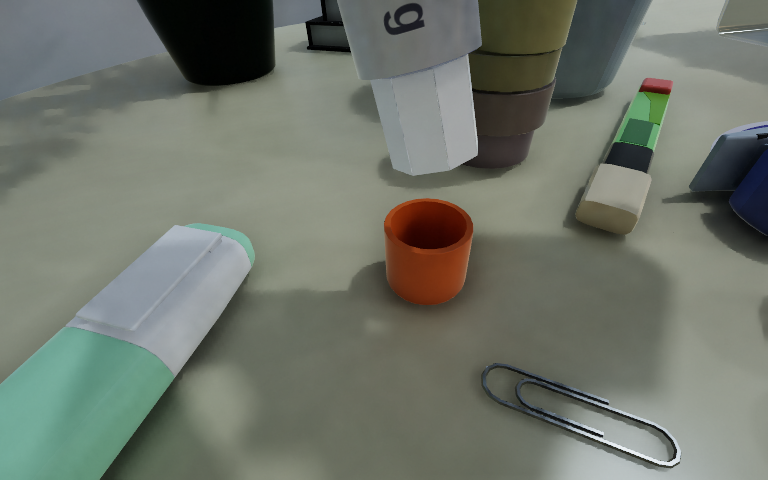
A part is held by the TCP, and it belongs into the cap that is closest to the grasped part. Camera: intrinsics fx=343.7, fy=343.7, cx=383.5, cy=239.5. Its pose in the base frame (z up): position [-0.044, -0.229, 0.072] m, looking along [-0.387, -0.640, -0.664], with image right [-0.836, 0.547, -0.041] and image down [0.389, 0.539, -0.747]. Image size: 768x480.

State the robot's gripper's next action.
Swing the part's upper end 13° right and 6° closer to the camera, pivoting on its bottom. Shift the part 4.6 mm farther from the camera. Then slide it straight in.

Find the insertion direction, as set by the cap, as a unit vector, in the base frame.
[0.00, 0.00, -1.00]

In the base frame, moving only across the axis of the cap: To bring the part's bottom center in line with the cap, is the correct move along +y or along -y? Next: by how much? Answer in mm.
-y, 3.9 mm

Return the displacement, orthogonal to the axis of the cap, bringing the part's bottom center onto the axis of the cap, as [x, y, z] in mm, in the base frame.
[-2.5, -3.9, 0.0]

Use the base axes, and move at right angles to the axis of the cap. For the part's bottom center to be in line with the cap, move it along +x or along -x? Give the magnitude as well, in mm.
-x, 2.5 mm

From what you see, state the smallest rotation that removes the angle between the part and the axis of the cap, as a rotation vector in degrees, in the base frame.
[-13, -6, 0]

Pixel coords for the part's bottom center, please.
x=435, y=155

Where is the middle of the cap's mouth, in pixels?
x=428, y=223

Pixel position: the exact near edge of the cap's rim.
x=426, y=249

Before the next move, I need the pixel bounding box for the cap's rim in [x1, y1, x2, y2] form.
[390, 201, 467, 249]

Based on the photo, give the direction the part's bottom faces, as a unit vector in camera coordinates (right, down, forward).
[0.25, 0.80, 0.54]

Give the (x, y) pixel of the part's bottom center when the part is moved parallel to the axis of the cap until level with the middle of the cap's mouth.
x=430, y=236

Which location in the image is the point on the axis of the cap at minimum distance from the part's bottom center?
x=432, y=144
